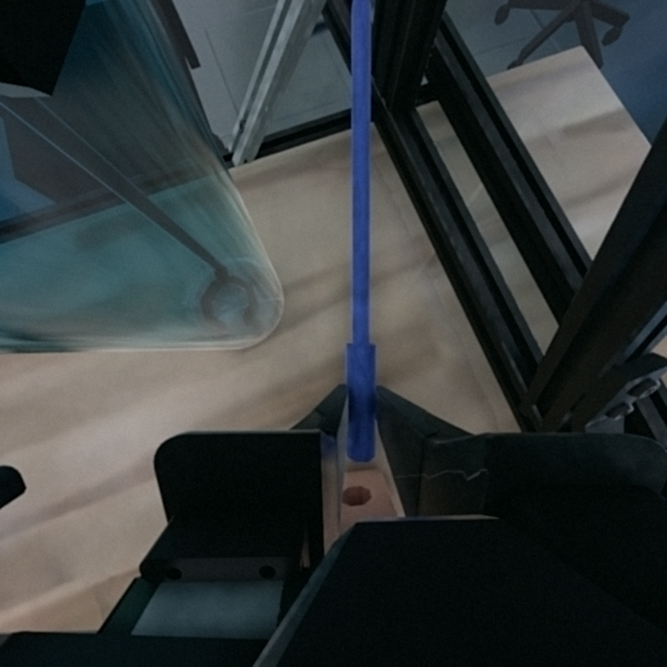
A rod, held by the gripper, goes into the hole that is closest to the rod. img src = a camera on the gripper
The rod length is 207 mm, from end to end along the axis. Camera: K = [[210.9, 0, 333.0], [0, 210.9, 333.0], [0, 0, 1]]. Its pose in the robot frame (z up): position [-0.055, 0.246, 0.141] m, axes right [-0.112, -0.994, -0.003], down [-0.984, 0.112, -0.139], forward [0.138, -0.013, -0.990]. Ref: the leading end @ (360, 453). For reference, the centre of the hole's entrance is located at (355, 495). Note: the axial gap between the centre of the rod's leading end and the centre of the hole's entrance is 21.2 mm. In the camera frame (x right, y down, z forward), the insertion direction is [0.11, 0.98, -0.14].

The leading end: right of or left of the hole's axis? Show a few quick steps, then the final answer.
Leading end at (360, 453), hole at (355, 495)
Gap along the axis ≈ 21.2 mm
Pushed straight in, it lands at (366, 499)
Its miss has a component of 9.8 px right
Scale that way ≈ 2.02 px/mm
Offset = 9.8 / 2.02 = 4.9 mm
=> right

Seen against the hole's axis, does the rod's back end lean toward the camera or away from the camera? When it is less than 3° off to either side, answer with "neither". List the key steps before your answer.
If it were straight, the rod would be seen about 68° from end-on
It's seen about 57° from end-on
Its back end leans 68 - 57 = 11° toward the camera, so its leading end points away from the camera
=> toward

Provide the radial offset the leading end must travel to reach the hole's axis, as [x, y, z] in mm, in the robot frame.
[0.0, 4.7, -4.2]

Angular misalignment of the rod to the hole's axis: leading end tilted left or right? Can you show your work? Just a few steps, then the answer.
Leading end at (360, 453)
50 mm back along its center line: (360, 354)
If it were straight, that would be at (348, 353)
The difference has a component of 11.2 px right
At about 1.97 px/mm, that's 11.2 / 1.97 = 5.7 mm
Its back end leans asin(5.7 / 50) = 7° that way, so its leading end points left
=> left

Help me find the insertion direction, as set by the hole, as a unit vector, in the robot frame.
[-1.00, 0.00, 0.00]

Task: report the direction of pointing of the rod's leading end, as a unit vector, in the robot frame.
[-0.97, 0.10, -0.20]

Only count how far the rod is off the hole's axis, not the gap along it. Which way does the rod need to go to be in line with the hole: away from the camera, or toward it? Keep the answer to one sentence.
It needs to go away from the camera.

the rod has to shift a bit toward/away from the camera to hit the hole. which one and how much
away, 4.0 mm
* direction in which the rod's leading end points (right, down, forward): [0.01, 1.00, 0.06]
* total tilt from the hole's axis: 13°
